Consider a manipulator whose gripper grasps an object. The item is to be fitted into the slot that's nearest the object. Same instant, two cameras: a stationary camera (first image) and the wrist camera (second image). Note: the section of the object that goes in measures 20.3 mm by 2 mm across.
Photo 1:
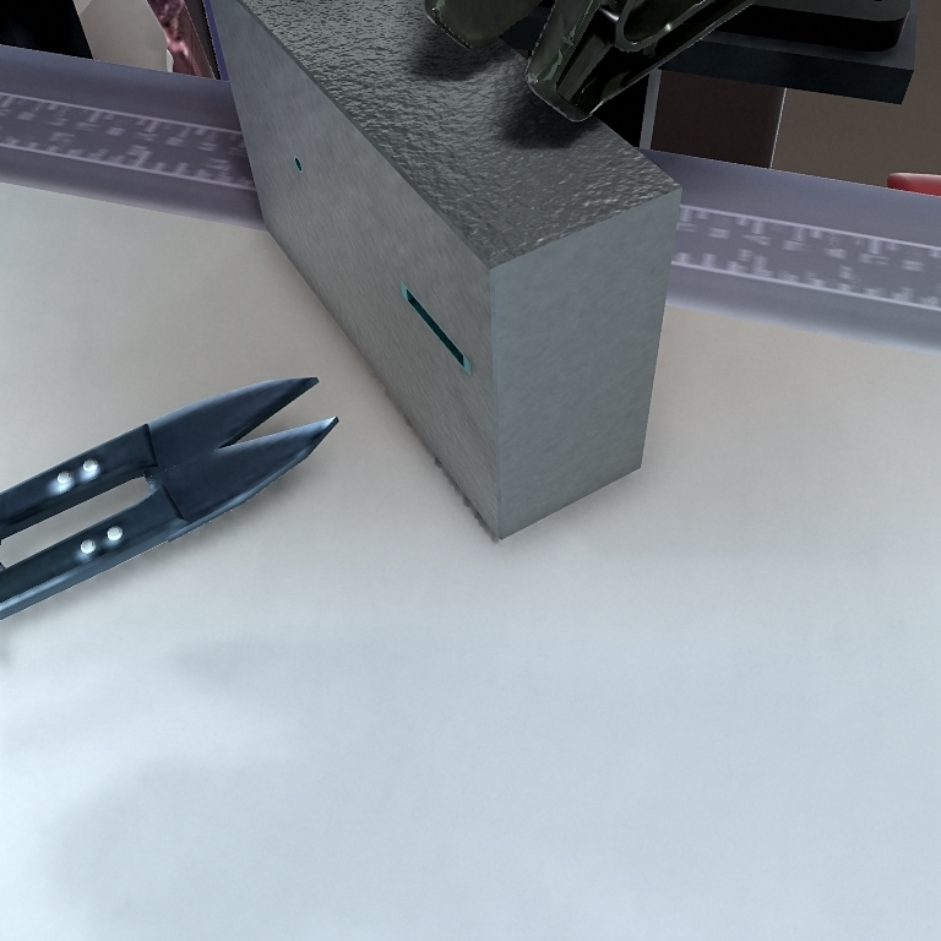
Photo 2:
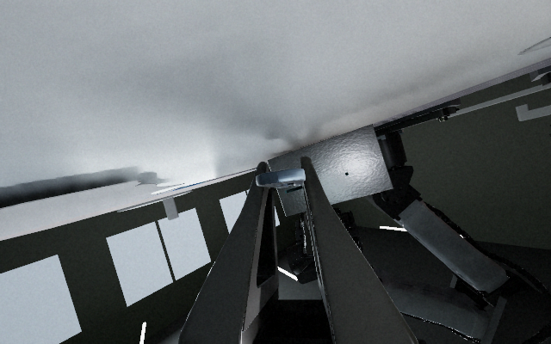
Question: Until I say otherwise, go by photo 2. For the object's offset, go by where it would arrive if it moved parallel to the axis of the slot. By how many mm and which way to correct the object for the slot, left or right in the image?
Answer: 0.7 mm right

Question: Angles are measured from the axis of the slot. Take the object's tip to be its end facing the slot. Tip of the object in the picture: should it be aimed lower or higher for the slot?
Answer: higher

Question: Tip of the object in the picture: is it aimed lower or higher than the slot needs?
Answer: lower

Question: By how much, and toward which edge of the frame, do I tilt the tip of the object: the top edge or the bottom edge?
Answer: 10° toward the top edge

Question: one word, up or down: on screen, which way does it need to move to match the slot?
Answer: down

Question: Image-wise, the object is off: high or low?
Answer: High

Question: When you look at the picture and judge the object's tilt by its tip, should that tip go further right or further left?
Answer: The tip should go further right.

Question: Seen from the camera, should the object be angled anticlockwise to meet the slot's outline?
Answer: Yes

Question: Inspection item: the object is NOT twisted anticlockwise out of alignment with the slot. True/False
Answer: True

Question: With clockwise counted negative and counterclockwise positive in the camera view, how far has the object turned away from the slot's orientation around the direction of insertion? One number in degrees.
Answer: -9°

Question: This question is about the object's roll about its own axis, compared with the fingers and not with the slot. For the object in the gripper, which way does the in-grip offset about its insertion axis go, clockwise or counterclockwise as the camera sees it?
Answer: counterclockwise

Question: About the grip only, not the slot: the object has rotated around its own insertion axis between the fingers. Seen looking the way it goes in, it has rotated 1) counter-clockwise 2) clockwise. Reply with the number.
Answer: 1

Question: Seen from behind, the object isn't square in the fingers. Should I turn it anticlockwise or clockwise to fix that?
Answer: clockwise
